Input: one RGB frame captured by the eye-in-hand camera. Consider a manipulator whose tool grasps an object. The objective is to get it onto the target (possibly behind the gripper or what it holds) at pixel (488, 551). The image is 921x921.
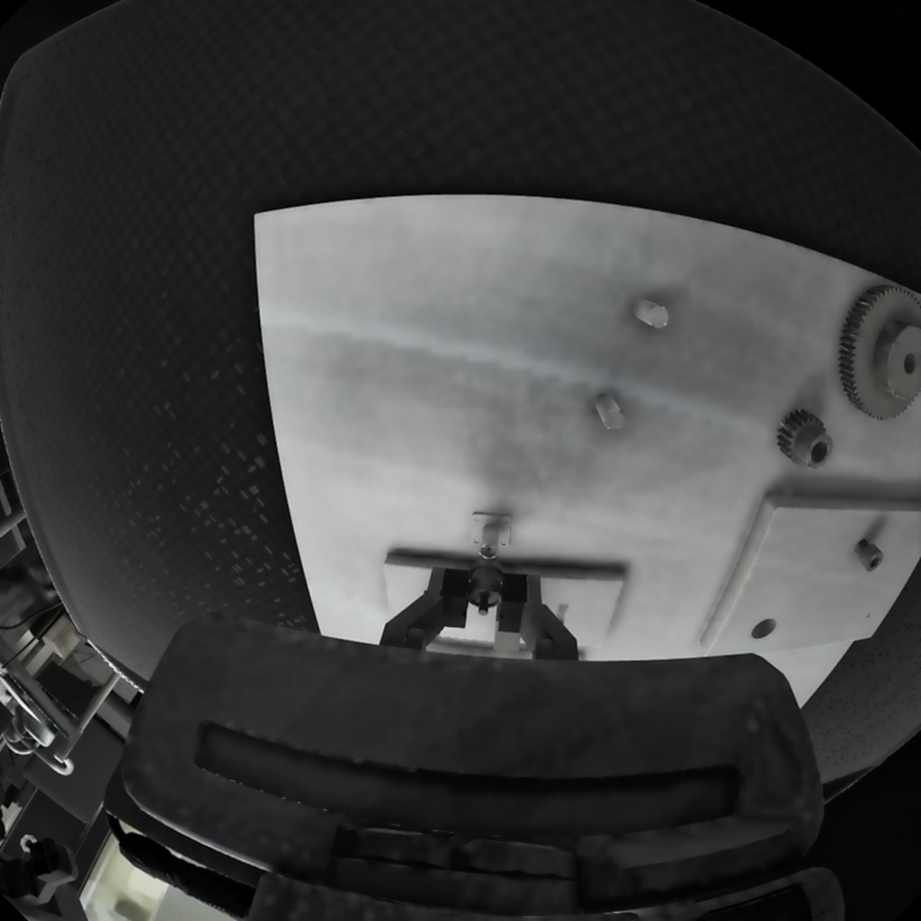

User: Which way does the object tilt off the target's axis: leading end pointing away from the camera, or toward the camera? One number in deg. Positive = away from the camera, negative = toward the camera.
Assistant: -7

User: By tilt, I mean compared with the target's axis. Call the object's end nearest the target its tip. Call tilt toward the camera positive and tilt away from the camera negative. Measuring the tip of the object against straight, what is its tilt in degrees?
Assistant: +7°

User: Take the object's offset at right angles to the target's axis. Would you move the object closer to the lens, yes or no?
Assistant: Yes
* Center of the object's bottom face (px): x=486, y=570

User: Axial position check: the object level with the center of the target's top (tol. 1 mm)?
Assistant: No
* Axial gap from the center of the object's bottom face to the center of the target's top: 9.6 mm
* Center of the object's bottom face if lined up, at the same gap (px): x=487, y=566
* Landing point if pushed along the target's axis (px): x=488, y=556
